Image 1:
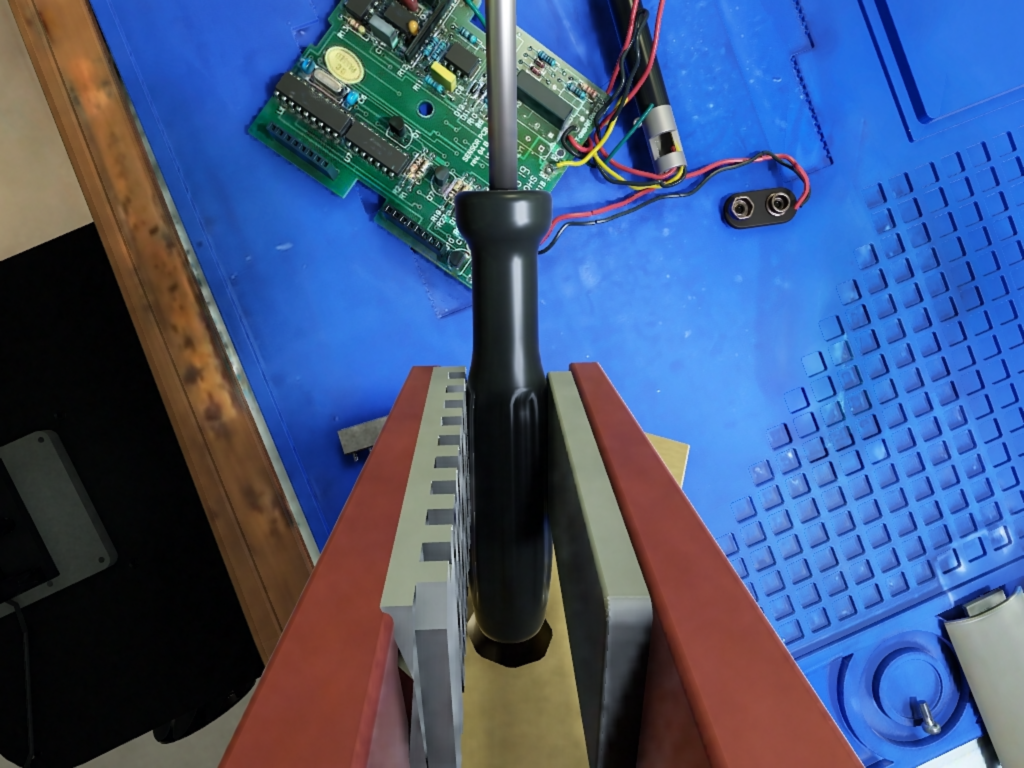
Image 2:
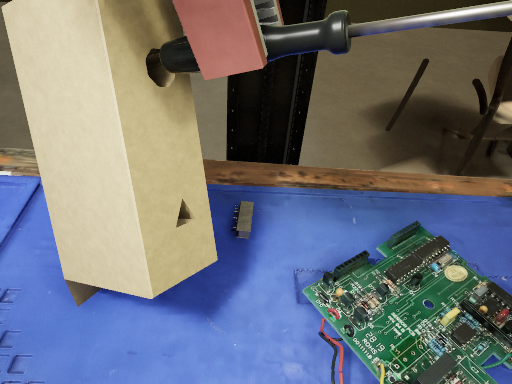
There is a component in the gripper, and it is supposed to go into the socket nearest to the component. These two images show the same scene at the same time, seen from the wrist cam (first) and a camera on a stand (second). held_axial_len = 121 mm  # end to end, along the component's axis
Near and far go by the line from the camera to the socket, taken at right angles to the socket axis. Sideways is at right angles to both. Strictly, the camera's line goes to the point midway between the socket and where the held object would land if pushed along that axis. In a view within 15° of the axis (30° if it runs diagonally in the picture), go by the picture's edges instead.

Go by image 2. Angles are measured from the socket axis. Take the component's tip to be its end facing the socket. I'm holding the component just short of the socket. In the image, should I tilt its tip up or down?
Down
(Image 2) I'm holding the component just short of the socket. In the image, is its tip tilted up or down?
Up
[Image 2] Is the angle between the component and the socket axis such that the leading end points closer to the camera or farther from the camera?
Closer
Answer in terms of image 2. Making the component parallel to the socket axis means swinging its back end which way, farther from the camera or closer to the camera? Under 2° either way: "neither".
Closer
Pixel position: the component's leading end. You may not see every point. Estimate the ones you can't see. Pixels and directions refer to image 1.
[510, 625]
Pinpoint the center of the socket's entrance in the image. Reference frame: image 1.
[509, 630]
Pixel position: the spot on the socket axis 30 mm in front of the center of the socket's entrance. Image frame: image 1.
[538, 461]
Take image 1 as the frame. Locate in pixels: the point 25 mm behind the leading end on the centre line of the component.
[508, 467]
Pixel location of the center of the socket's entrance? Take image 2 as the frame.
[160, 68]
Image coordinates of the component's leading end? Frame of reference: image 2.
[165, 58]
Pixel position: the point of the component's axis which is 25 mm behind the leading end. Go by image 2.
[234, 48]
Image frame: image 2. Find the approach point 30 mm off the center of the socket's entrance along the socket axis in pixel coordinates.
[232, 49]
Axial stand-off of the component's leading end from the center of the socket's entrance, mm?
3.6 mm
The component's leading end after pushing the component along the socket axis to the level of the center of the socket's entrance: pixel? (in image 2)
[158, 60]
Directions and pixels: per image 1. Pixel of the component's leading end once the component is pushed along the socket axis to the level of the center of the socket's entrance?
[507, 643]
